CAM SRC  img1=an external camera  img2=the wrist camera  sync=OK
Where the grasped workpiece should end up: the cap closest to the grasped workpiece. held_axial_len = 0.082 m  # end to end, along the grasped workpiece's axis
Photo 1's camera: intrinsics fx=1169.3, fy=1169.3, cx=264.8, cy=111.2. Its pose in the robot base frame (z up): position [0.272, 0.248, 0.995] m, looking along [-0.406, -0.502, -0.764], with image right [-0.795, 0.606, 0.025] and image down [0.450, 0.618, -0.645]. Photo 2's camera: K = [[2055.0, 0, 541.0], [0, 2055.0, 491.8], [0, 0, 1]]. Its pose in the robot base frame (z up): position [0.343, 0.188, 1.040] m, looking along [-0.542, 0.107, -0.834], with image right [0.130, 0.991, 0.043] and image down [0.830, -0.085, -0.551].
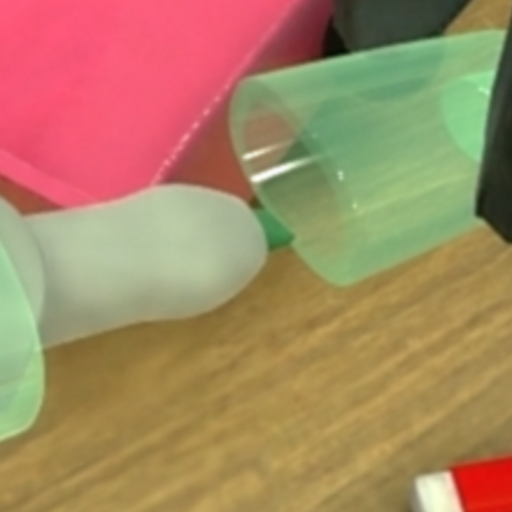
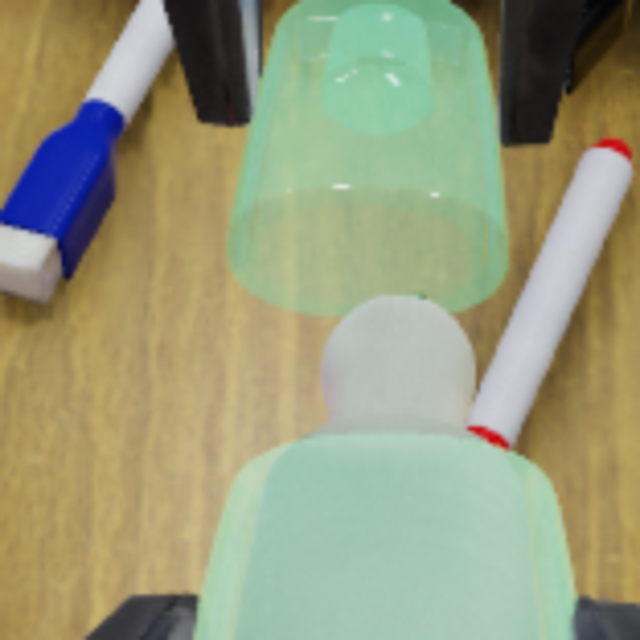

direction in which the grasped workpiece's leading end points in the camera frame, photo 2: [-0.04, -0.57, 0.82]
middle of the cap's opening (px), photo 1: [291, 180]
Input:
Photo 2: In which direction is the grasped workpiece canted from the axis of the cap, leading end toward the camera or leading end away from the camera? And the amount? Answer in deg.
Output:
away, 10 deg
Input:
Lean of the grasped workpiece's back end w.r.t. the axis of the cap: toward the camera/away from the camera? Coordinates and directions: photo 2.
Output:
toward
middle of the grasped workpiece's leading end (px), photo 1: [285, 225]
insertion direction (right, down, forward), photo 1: [0.84, -0.24, 0.49]
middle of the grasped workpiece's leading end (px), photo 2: [402, 297]
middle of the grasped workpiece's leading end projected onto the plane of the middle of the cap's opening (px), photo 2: [402, 284]
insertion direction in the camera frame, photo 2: [-0.02, -0.71, 0.71]
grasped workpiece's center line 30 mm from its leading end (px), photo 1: [16, 284]
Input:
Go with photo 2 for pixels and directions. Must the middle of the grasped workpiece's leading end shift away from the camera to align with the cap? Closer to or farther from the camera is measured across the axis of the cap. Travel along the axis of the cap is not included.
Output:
no
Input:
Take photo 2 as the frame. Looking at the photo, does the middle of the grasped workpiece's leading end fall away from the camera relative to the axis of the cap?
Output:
yes
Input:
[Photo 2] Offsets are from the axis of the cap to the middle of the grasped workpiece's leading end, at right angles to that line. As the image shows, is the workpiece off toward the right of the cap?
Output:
Yes
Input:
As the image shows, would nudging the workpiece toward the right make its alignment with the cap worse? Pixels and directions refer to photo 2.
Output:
Yes
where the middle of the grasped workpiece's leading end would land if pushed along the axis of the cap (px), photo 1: [300, 220]
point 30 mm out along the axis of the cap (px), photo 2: [354, 494]
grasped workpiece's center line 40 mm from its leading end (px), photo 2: [390, 564]
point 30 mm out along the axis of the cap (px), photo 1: [15, 268]
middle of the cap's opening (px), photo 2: [367, 256]
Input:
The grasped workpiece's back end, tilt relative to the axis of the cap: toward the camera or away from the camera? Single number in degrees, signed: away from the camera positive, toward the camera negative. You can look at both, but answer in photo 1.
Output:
-9
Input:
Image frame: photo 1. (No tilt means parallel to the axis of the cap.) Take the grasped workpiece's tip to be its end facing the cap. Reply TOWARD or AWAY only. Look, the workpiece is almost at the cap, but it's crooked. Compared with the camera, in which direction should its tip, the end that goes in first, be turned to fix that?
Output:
TOWARD
